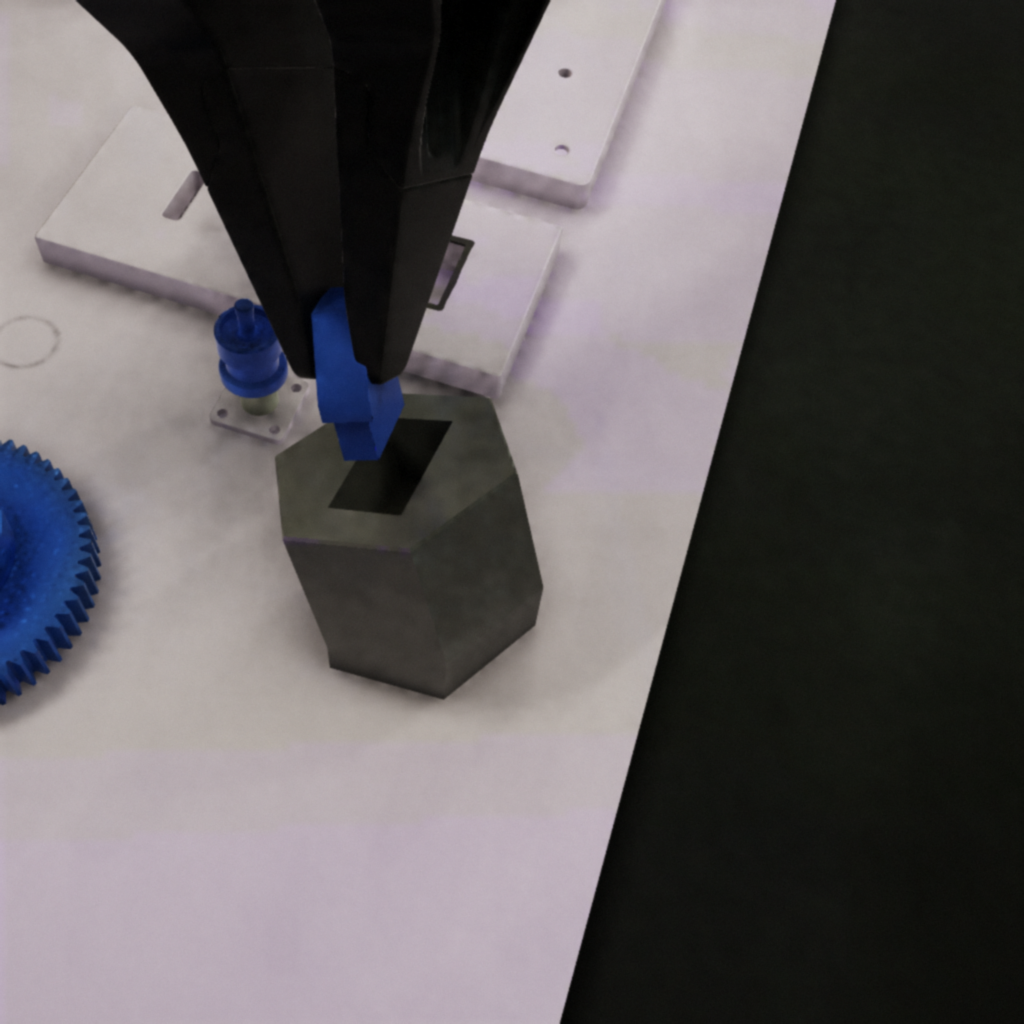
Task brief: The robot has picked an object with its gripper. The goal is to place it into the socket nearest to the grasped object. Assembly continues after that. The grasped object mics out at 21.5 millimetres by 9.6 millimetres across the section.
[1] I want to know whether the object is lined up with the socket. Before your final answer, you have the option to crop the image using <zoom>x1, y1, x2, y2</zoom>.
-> <zoom>180, 300, 520, 640</zoom>
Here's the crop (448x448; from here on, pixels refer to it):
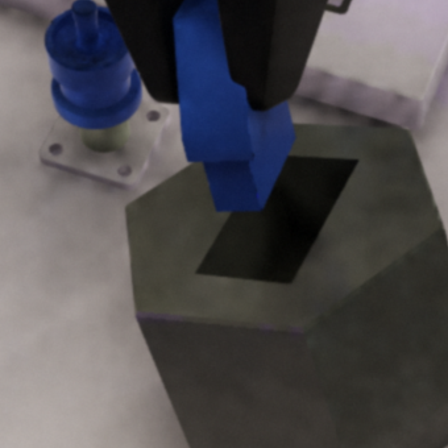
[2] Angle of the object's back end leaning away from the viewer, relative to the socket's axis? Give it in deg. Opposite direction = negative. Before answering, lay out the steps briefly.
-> If it were straight, the object would be seen about 55° from end-on
It's seen about 60° from end-on
Its back end leans 60 - 55 = 5° away from the viewer, so its leading end points toward the viewer
Answer: 5
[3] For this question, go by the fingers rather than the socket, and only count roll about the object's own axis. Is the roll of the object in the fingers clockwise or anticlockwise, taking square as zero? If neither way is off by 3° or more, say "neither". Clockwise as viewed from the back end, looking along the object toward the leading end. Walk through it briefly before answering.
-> Across its leading end, its midline runs from x=234, y=174 to x=279, y=173
Square in the fingers, that would run from x=235, y=172 to x=278, y=175
So it's rolled about 10° anticlockwise
Answer: Anticlockwise
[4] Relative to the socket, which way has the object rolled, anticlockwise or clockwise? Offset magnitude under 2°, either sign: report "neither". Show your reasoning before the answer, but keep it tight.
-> Across its leading end, its midline runs from x=234, y=174 to x=279, y=173
Matched to the socket, that would run from x=235, y=172 to x=278, y=175
So it's rolled about 9° anticlockwise
Answer: Anticlockwise
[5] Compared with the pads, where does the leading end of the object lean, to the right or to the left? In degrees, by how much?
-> 0°
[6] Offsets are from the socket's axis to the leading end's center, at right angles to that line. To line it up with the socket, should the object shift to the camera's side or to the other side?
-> the other side
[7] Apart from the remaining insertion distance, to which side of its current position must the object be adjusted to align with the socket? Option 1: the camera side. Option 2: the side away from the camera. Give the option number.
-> 2
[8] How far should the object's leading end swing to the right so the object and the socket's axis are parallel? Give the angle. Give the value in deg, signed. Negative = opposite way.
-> 3
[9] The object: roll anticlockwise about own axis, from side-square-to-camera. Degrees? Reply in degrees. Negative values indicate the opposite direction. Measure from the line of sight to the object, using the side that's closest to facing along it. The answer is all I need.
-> -22
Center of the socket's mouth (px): x=278, y=215
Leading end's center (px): x=256, y=173
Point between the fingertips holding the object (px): x=235, y=100
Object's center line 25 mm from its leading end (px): x=216, y=9
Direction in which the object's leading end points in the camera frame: [0.14, 0.80, 0.58]
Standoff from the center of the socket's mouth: 8.8 mm
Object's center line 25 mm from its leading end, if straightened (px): x=207, y=19
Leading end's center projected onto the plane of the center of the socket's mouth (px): x=272, y=222
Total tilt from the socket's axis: 6°
